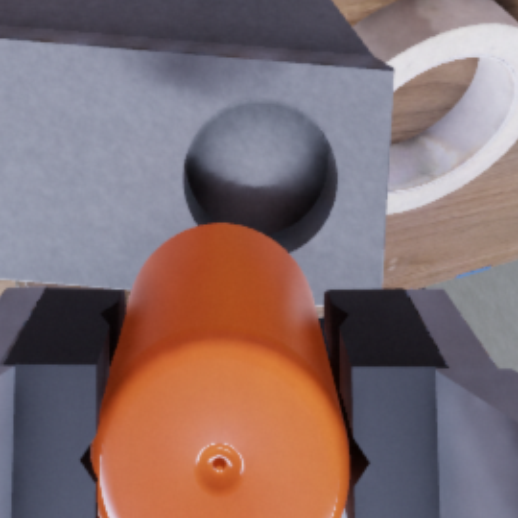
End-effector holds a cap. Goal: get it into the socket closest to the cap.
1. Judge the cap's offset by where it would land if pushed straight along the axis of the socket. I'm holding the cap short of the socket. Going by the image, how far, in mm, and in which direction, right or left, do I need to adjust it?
8.9 mm, right
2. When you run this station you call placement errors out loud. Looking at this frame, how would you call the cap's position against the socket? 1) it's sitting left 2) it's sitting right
1
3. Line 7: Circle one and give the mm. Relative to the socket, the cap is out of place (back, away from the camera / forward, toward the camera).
Back, away from the camera, 6.3 mm
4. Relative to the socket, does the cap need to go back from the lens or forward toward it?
Forward toward the lens, 6.3 mm.
